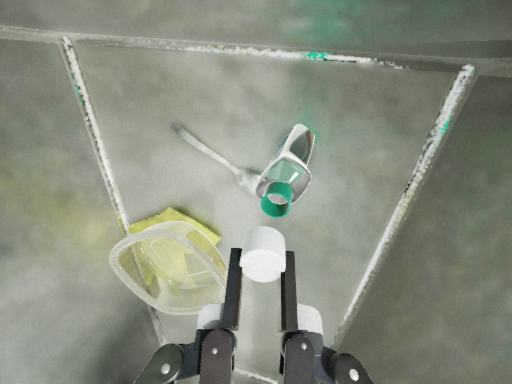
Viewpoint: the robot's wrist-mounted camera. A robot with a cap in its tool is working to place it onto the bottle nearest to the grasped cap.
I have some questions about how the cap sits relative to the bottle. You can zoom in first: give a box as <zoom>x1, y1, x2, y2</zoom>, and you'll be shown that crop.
<zoom>180, 170, 320, 310</zoom>
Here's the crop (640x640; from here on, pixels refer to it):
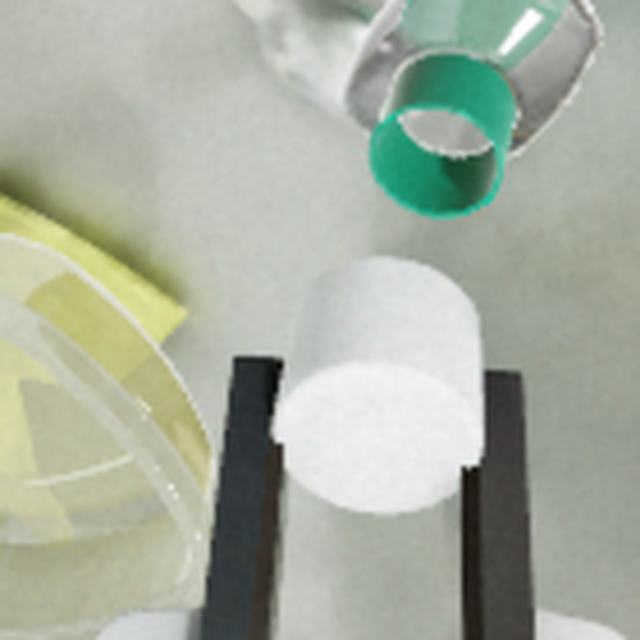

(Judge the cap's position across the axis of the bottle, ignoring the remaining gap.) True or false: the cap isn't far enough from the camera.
False

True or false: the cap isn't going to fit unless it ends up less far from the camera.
True

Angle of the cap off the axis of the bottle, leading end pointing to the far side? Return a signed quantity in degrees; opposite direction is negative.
4

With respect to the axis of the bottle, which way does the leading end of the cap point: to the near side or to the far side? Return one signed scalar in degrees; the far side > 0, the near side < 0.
4

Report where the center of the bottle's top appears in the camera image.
(434, 162)

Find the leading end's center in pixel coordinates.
(385, 331)

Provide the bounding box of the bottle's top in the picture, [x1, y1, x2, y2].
[368, 103, 503, 218]

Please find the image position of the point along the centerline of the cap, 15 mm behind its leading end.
(377, 423)

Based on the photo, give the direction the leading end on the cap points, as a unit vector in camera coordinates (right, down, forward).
[0.09, -0.49, 0.87]

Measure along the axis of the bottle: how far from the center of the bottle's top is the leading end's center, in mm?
31.4 mm

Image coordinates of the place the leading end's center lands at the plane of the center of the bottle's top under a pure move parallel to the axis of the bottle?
(430, 186)
